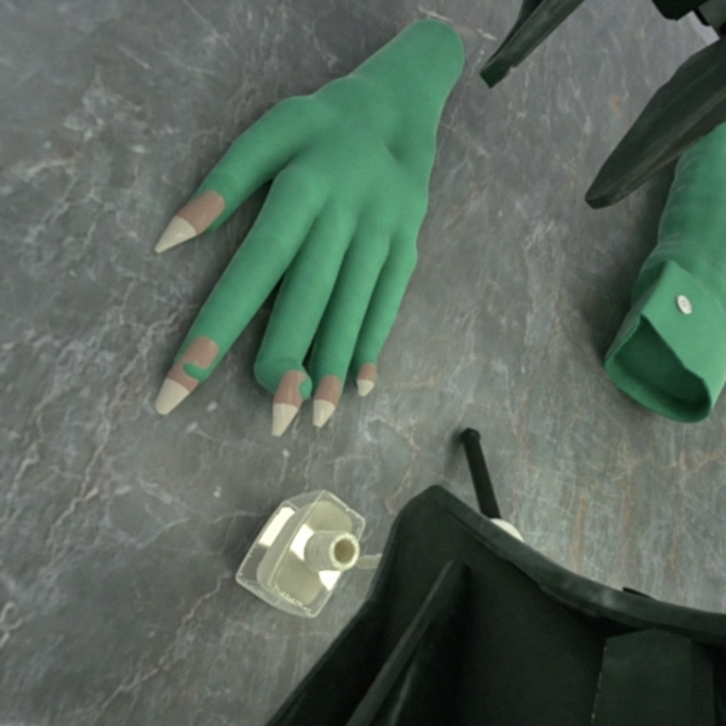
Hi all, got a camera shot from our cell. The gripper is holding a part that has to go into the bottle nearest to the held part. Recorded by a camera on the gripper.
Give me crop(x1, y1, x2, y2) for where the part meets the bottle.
crop(310, 500, 410, 600)
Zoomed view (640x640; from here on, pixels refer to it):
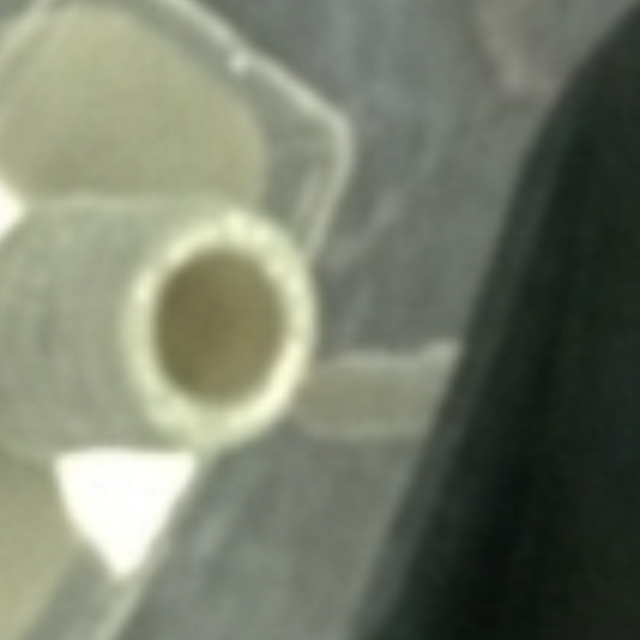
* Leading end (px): (309, 396)
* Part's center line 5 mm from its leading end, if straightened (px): (373, 397)
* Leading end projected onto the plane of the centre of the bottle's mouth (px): (222, 396)
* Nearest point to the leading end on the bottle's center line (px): (305, 324)
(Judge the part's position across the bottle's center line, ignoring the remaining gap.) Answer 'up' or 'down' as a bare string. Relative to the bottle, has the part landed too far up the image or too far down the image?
down
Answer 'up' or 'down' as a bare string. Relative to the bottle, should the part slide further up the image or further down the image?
up
